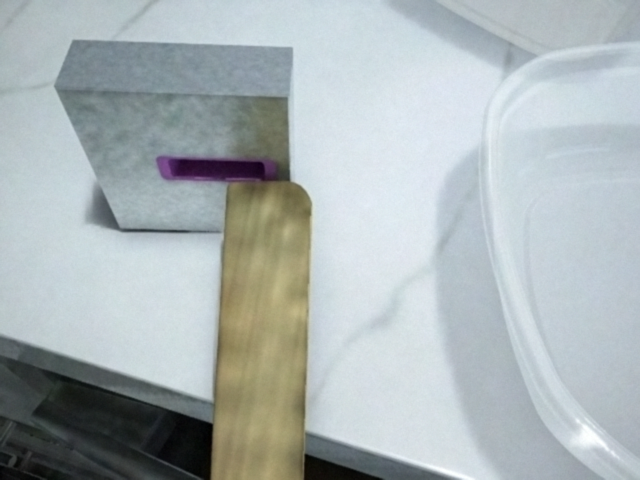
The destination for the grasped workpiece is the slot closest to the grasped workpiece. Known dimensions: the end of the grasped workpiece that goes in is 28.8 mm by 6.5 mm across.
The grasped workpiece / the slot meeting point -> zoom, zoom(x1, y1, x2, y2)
zoom(80, 120, 440, 480)
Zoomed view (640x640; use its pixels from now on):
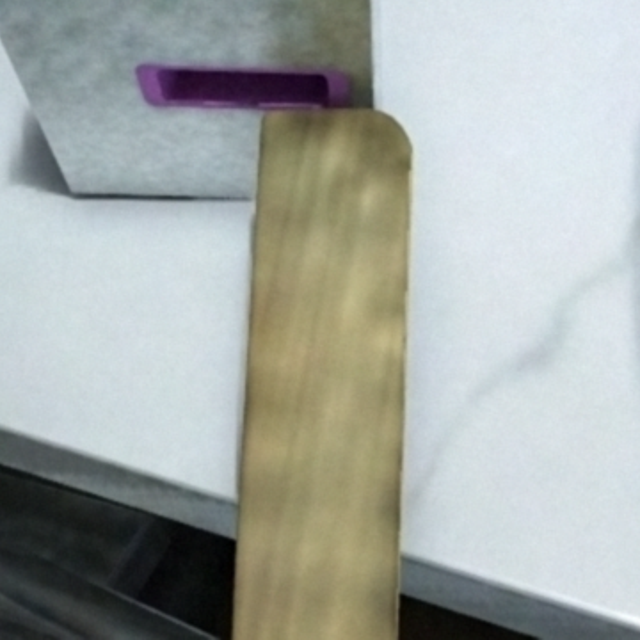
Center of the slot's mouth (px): (244,88)
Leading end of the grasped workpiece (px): (340,114)
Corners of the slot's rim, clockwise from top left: (154,68), (327,74), (330,108), (164,102)
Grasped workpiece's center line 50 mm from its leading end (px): (323,358)
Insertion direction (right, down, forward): [0.02, -0.83, 0.55]
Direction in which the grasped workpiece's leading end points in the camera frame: [0.01, -0.87, 0.49]
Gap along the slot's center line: 1.8 mm
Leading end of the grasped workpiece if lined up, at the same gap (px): (243,96)
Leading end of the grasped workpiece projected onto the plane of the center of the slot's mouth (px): (341,106)
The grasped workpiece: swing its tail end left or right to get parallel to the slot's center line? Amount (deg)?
Left, 1 deg
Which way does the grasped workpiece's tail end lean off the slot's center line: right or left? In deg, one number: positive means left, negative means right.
-1
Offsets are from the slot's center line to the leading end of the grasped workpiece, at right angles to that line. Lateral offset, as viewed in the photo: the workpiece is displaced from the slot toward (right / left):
Right
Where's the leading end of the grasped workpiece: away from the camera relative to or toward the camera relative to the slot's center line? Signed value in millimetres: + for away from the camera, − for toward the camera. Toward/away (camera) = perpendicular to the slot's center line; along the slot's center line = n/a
1.5
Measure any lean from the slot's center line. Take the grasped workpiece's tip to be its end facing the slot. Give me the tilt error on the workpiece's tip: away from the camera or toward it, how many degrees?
Toward the camera, 4°
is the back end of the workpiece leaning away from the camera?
yes
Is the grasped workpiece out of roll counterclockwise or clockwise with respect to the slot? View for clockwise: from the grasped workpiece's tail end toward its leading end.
Clockwise
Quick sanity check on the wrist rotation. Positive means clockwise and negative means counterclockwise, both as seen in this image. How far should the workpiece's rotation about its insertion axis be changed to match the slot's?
-4°
